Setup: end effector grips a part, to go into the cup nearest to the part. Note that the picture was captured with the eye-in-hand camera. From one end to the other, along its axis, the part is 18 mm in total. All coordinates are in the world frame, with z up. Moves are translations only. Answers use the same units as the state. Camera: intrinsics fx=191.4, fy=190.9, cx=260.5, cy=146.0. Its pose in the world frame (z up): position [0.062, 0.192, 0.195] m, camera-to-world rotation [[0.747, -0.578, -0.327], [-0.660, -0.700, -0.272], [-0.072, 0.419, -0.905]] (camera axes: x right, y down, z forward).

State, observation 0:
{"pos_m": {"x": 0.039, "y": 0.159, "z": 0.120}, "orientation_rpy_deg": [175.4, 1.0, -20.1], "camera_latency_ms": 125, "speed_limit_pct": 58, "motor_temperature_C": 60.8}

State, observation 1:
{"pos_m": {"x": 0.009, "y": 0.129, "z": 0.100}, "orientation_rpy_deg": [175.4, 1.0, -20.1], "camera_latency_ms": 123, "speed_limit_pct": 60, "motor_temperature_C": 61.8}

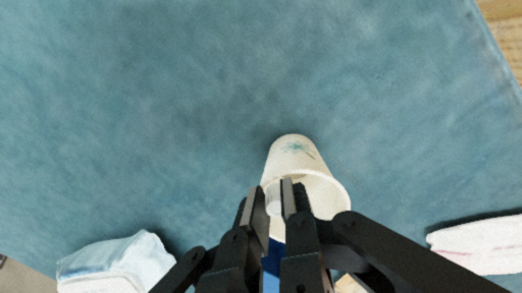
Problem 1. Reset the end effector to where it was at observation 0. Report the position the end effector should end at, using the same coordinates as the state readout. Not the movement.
{"x": 0.039, "y": 0.159, "z": 0.120}
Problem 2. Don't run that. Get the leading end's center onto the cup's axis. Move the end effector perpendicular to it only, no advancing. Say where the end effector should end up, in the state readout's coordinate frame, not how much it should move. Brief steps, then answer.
Now at {"x": 0.009, "y": 0.129, "z": 0.100}
Move by {"x": 0.000, "y": -0.027, "z": 0.000}
x: 0.009 + 0.000 = 0.009
y: 0.129 - 0.027 = 0.102
z: 0.100 + 0.000 = 0.100
Answer: {"x": 0.009, "y": 0.102, "z": 0.100}
